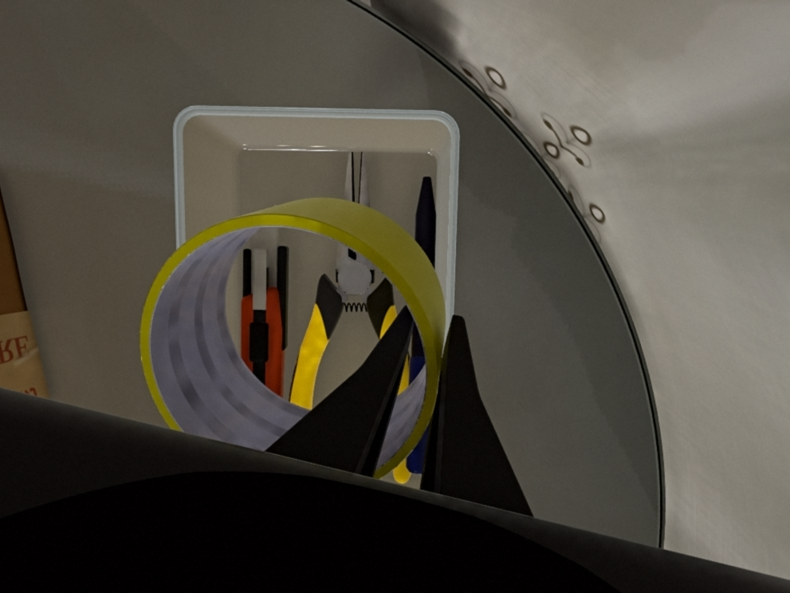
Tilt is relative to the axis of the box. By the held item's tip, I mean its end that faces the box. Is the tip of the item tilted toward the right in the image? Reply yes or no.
yes

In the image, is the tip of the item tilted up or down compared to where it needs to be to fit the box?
up

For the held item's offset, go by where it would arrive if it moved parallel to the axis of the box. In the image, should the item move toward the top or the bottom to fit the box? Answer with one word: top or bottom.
bottom

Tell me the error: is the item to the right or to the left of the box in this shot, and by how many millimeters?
To the right, 7.1 millimeters

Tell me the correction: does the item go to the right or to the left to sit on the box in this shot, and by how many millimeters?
To the left, 7.1 millimeters

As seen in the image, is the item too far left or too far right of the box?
Too far right
